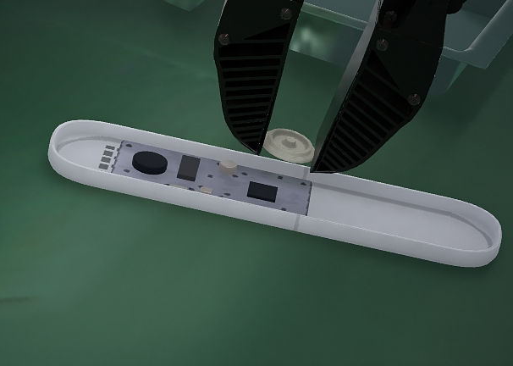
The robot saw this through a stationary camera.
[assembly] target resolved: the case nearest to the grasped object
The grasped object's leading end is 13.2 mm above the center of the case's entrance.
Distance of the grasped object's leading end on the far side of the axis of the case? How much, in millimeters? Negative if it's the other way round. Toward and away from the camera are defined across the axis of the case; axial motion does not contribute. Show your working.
Lower end at (287, 148), case at (276, 185)
Gap along the axis ≈ 13.2 mm
Pushed straight in, it lands at (280, 183)
Its miss has a component of 3.0 px away from the camera
Scale that way ≈ 1.38 px/mm
Offset = 3.0 / 1.38 = 2.2 mm
Final answer: 2.2
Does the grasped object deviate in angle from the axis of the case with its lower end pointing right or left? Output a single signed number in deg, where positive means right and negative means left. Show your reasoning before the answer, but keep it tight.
Lower end at (287, 148)
10 mm back along its center line: (296, 122)
If it were straight, that would be at (294, 121)
The difference has a component of 3.0 px right
At about 3.07 px/mm, that's 3.0 / 3.07 = 1.0 mm
Its top leans asin(1.0 / 10) = 6° that way, so its lower end points left
Final answer: -6
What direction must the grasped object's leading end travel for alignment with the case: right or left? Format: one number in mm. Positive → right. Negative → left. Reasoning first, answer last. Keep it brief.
Lower end at (287, 148), case at (276, 185)
Gap along the axis ≈ 13.2 mm
Pushed straight in, it lands at (280, 183)
Its miss has a component of 3.1 px right
Scale that way ≈ 3.03 px/mm
Offset = 3.1 / 3.03 = 1.0 mm
Final answer: -1.0
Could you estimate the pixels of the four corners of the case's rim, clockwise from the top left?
(66, 115), (495, 209), (495, 257), (48, 159)
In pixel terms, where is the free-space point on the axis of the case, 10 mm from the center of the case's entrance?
(282, 158)
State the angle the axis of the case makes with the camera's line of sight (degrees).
63°
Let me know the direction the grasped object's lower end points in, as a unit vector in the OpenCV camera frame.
[-0.27, 0.83, 0.48]
